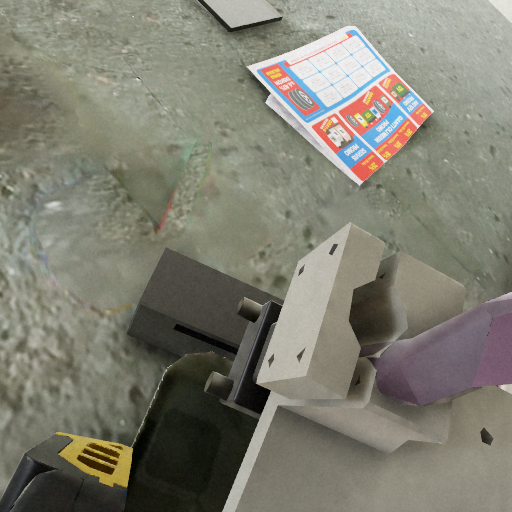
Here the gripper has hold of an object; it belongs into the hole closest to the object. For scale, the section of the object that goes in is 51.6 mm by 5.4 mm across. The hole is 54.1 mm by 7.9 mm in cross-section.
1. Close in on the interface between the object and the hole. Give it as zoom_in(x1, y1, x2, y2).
zoom_in(80, 220, 360, 500)
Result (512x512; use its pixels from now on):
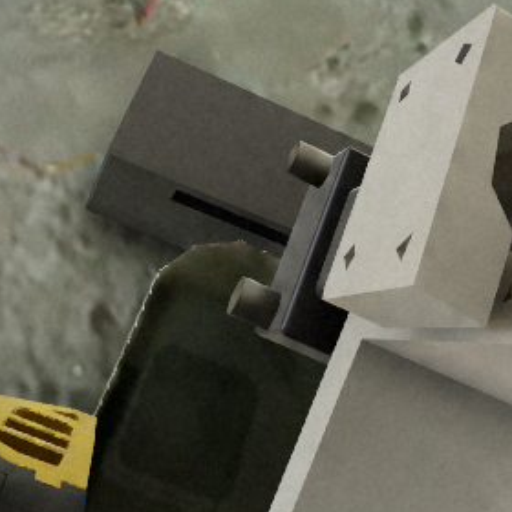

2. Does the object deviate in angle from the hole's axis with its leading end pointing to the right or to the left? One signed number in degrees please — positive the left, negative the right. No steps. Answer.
-1

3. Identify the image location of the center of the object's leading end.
(279,260)

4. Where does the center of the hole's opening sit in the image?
(266,232)

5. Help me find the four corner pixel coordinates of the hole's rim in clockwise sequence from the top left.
(176,189), (361,265), (348,272), (169,199)

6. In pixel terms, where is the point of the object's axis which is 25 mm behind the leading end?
(248,356)

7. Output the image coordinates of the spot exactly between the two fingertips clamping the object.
(204,491)

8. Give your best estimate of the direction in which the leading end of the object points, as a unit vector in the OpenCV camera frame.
[0.26, -0.78, 0.57]

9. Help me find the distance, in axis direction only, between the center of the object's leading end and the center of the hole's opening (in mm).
6.2

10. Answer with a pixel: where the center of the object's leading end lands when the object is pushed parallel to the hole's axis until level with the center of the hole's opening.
(285,238)
